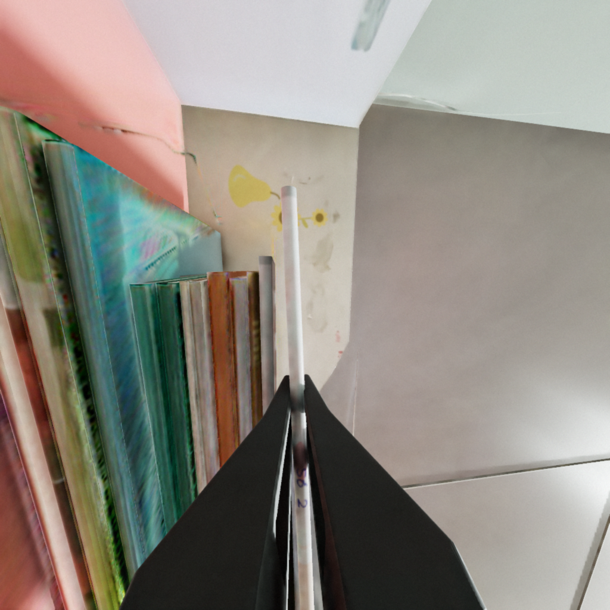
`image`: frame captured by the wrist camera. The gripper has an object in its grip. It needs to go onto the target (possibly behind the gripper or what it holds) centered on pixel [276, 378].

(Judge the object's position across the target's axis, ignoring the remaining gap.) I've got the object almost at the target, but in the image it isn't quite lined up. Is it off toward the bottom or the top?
top
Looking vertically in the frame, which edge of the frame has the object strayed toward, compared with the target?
The top edge
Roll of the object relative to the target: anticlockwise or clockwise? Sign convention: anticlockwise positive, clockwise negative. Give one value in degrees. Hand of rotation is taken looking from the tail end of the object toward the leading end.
-7
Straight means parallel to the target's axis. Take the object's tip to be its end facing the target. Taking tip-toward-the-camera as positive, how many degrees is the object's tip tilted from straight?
-5 degrees
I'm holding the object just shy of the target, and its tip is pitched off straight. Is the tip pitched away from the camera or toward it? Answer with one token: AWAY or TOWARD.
AWAY
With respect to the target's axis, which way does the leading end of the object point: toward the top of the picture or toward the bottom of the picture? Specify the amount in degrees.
0°
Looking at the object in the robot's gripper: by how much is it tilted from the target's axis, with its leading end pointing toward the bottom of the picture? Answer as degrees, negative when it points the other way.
0
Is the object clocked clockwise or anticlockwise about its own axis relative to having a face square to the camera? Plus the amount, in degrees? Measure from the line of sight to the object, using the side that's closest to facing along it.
Anticlockwise, 22°
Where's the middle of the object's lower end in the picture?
(293, 375)
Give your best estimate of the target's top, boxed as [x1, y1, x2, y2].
[273, 255, 277, 595]
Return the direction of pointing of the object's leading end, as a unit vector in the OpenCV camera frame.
[-1.00, 0.04, -0.05]
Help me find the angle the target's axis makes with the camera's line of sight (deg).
89°
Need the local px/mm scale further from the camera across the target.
0.0
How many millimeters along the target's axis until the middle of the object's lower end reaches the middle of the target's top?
13.9 mm
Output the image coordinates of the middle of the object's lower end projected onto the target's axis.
(291, 377)
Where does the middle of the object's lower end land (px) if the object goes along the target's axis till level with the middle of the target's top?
(275, 375)
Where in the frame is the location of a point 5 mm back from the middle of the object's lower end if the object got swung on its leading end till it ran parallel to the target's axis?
(299, 374)
